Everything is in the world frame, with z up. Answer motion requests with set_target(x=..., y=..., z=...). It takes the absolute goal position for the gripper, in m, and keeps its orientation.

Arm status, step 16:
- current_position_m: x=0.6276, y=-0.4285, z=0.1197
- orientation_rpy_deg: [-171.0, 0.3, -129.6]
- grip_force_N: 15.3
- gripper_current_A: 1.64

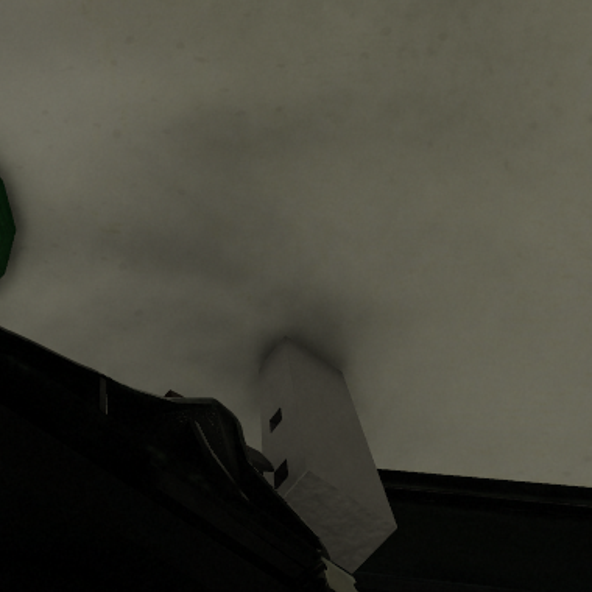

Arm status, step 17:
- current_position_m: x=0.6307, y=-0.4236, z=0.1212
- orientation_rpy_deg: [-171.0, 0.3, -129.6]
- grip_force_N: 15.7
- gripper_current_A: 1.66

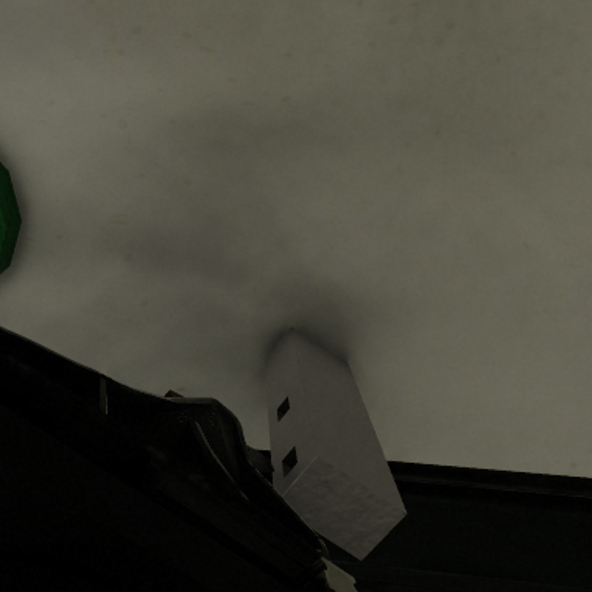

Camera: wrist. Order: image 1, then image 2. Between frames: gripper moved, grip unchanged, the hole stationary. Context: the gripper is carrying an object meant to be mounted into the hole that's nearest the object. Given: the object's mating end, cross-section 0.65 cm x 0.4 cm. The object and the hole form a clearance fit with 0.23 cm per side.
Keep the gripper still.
set_target(x=0.6307, y=-0.4236, z=0.1212)
